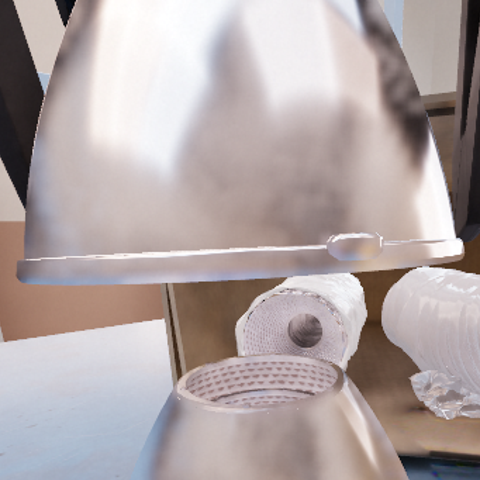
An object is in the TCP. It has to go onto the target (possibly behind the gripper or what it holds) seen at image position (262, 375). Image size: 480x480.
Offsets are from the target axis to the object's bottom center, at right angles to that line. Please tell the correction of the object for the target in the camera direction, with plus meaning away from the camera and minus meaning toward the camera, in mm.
-2.7 mm
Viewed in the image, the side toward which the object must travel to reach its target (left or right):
Right
